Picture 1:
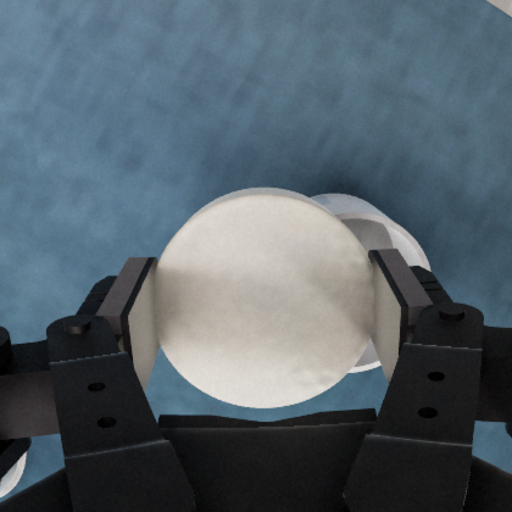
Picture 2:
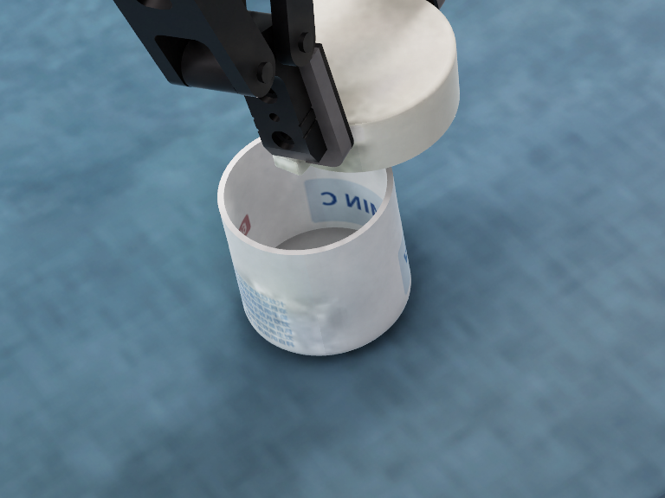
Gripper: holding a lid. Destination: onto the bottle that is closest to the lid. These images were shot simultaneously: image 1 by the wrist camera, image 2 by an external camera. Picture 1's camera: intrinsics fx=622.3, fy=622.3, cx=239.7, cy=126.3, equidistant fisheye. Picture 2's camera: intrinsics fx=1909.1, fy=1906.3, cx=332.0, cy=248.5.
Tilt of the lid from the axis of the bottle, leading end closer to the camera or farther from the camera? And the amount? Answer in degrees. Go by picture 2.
1° closer

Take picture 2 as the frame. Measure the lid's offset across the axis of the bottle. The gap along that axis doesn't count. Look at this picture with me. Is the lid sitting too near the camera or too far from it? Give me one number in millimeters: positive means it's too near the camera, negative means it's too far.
-17 mm

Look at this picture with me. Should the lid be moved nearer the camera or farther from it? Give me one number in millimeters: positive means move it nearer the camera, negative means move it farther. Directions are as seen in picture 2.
+17 mm
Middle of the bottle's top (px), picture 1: [351, 295]
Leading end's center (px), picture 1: [263, 285]
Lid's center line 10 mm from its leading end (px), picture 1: [264, 296]
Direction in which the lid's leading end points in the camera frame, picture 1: [0.03, -0.03, 1.00]
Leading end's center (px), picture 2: [363, 103]
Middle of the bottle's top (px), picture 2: [305, 186]
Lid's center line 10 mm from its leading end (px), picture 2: [358, 76]
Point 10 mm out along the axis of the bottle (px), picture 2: [299, 162]
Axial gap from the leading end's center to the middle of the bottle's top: 10 mm
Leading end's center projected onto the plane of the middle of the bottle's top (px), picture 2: [367, 129]
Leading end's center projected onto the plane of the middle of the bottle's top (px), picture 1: [262, 276]

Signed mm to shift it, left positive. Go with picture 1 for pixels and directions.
-22 mm

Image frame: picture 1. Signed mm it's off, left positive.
22 mm
